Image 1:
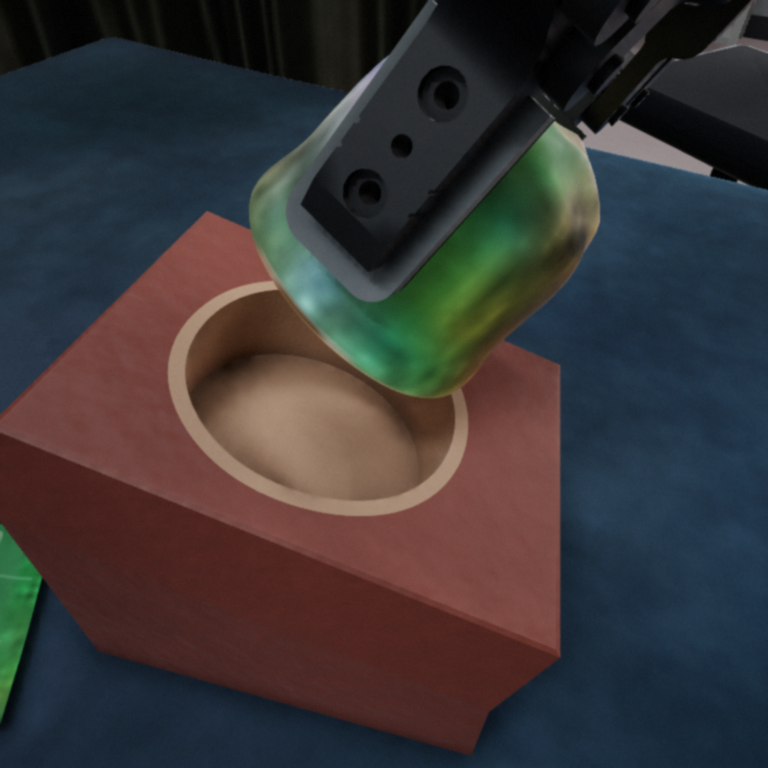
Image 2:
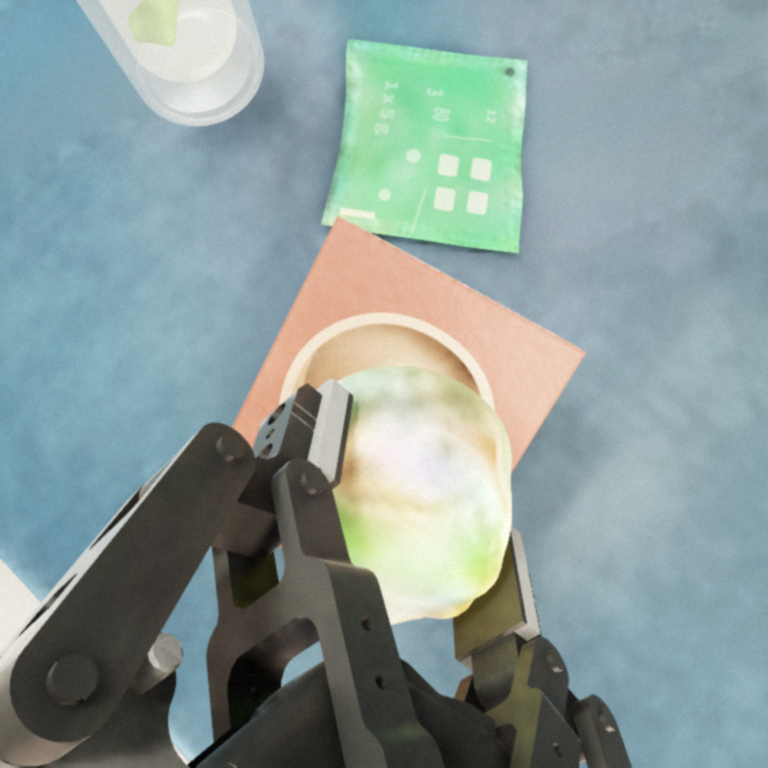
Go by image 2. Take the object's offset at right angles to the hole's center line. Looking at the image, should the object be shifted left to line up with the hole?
Yes
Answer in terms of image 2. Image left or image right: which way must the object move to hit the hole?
Image left
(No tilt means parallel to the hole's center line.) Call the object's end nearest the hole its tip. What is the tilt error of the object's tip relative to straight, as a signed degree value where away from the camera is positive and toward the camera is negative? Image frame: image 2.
-23°
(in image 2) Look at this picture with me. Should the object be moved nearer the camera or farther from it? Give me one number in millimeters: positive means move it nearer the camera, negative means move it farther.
+1 mm
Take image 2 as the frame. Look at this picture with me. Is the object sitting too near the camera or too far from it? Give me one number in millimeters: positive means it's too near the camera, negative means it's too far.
-1 mm
